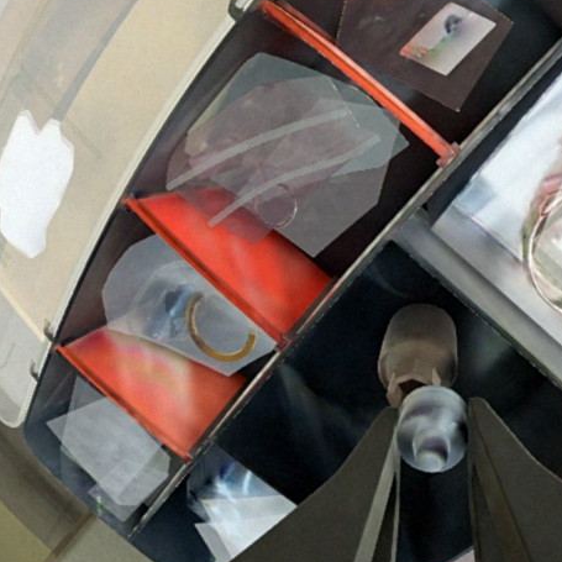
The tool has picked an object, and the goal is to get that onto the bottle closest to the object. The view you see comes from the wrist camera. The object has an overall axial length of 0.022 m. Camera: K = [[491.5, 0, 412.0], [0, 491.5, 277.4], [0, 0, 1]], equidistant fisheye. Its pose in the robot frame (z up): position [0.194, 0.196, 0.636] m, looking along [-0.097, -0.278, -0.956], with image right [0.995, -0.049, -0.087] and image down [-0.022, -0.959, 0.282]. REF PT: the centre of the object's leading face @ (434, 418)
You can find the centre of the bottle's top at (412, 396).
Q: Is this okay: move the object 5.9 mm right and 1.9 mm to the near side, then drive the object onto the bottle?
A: Not yet. That move goes the wrong way. Swing the object's back end 11.3 deg to the far side, pivoting on its leading end. Shift the object 5.9 mm left and 1.9 mm to the near side. Then guide it straight on.

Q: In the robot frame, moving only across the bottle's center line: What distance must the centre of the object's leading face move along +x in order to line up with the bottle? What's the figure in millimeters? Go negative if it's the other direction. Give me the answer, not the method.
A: -5.5

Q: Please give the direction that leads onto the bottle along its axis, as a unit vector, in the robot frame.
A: [0.00, 0.00, -1.00]

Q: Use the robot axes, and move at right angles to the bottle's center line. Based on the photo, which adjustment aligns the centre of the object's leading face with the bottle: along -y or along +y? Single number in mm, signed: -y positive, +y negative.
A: -2.8

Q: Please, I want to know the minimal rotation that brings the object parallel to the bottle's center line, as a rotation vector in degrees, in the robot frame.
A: [11, -2, 0]

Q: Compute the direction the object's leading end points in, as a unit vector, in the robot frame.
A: [-0.03, -0.19, -0.98]
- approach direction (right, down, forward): [0.09, -0.28, 0.96]
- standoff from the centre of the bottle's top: 5.8 mm
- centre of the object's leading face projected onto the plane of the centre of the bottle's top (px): (435, 406)
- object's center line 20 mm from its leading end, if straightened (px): (429, 472)
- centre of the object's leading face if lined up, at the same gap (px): (410, 409)
